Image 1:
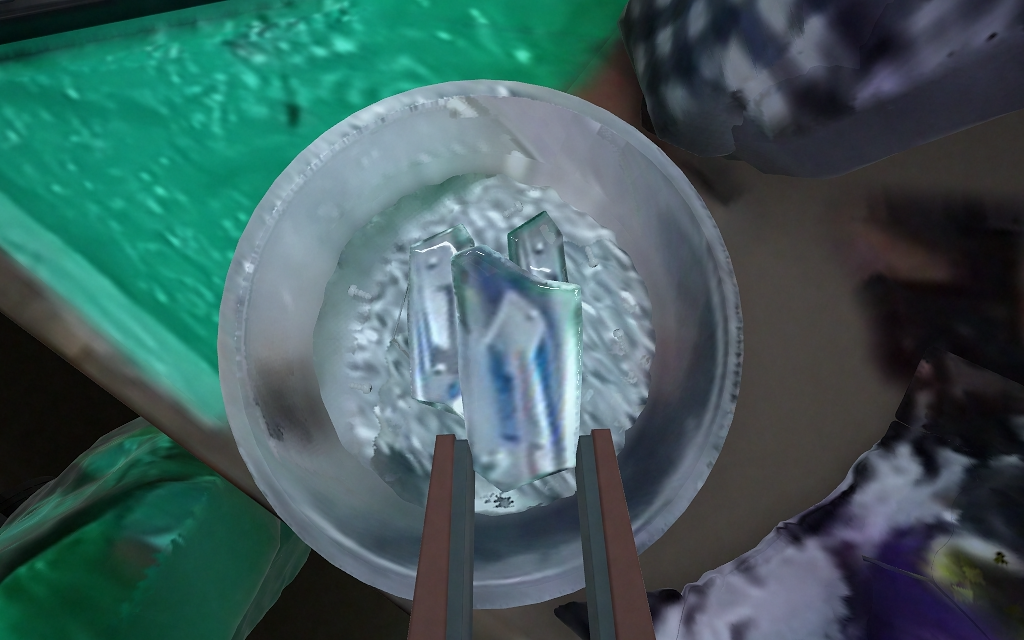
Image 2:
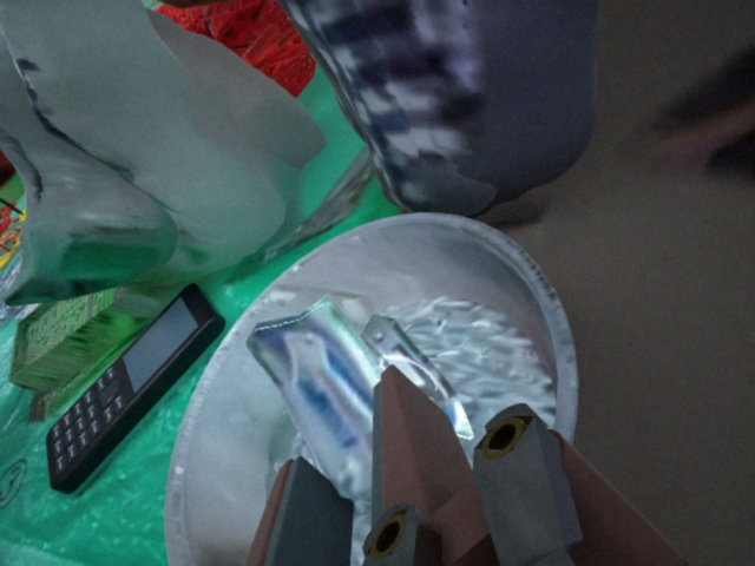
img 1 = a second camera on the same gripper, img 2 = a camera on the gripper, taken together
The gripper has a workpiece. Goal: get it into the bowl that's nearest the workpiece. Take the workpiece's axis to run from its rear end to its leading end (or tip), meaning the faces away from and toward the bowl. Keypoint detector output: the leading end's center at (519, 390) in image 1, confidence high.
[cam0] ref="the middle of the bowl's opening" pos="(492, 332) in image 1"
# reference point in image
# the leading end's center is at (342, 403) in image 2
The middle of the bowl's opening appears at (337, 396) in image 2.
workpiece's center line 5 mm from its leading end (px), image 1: (520, 397)
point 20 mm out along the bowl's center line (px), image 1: (497, 328)
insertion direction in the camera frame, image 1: [-0.09, 0.08, 0.99]
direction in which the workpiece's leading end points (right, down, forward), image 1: [-0.01, -0.20, 0.98]
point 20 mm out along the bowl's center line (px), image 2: (297, 367)
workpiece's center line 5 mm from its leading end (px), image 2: (332, 400)
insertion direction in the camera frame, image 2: [0.52, 0.56, 0.64]
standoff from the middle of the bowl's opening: 13.1 mm
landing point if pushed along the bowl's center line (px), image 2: (367, 422)
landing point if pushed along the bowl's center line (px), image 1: (514, 388)
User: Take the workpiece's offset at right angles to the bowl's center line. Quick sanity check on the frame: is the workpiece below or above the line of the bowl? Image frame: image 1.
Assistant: Below
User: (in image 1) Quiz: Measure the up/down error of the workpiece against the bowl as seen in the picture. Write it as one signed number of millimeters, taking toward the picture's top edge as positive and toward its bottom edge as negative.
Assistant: -15.2 mm
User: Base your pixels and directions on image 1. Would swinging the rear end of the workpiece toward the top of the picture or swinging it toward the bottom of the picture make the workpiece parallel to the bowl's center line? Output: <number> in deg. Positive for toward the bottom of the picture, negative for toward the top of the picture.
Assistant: -16
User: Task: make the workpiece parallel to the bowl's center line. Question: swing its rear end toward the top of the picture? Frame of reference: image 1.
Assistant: yes
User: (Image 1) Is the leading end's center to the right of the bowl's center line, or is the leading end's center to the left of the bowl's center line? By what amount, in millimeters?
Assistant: right, 6.0 mm
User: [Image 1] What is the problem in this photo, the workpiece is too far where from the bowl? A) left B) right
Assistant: B
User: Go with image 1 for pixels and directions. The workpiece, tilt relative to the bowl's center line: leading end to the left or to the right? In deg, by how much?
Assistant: right, 4 deg
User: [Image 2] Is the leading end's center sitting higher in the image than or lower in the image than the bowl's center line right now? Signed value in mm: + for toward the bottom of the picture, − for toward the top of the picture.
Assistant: +0.8
